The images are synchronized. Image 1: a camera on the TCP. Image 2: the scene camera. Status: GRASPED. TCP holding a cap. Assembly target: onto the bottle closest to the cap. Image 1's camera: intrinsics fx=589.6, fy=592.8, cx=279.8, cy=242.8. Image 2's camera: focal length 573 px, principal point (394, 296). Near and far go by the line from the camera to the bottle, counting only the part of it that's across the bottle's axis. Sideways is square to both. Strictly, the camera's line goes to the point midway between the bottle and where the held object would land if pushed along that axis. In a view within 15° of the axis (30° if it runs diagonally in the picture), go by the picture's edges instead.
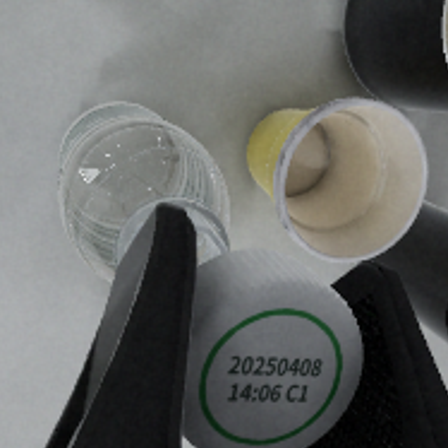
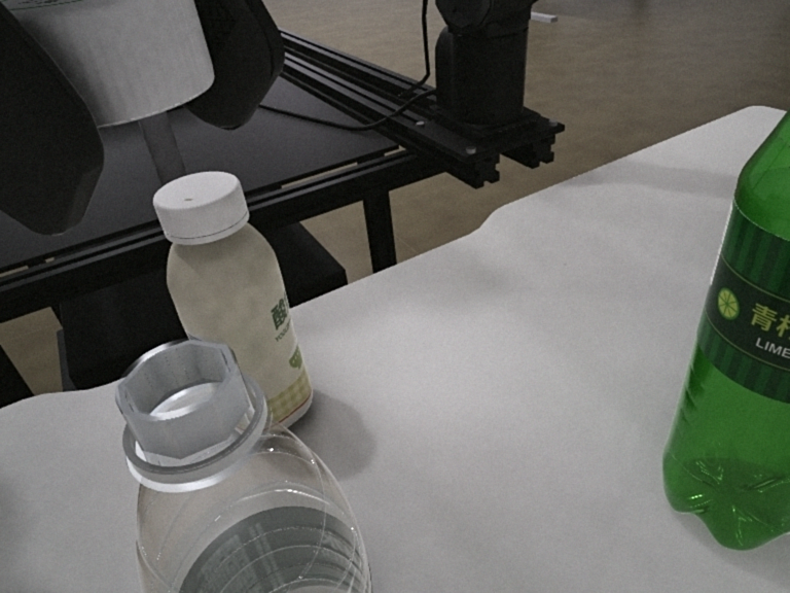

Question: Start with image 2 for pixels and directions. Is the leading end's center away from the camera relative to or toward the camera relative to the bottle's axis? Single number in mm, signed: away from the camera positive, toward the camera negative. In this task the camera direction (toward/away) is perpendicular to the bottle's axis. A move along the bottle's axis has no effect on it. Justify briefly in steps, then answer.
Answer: Image 2: leading end at (112, 97), bottle at (176, 375)
Image 1: leading end at (245, 336), bottle at (184, 270)
Let g be the gap along the axis, d the offset away from image 2's camera, and s the offset to the right in image 2
s ≈ 8.0 mm
In image 2 it looks 42.7 mm out along the axis: 0.79 g + 0.61 d - 0.02 s = 42.7
In image 1 it looks 3.2 mm across the axis (right is positive): -0.99 d - 0.16 s = 3.2
Solving: g = 57.7 mm, d = -4.5 mm
=> -4.5

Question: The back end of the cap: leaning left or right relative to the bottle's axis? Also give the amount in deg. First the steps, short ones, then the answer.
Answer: Leading end at (112, 97)
10 mm back along its center line: (85, 26)
If it were straight, that would be at (85, 26)
The difference has a component of 0.4 px left
At about 7.53 px/mm, that's 0.4 / 7.53 = 0.1 mm
Its back end leans asin(0.1 / 10) = 1° that way, so its leading end points right
=> Left, 1°

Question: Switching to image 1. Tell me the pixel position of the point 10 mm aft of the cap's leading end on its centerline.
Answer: (264, 365)

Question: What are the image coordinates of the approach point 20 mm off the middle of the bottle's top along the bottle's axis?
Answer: (201, 299)

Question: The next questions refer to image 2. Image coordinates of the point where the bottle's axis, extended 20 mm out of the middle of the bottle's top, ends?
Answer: (142, 300)

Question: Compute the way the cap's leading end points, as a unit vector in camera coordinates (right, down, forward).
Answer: [0.10, 0.80, 0.59]

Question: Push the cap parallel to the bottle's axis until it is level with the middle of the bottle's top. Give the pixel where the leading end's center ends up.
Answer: (218, 372)

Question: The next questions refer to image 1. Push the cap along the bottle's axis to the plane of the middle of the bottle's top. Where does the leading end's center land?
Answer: (179, 237)
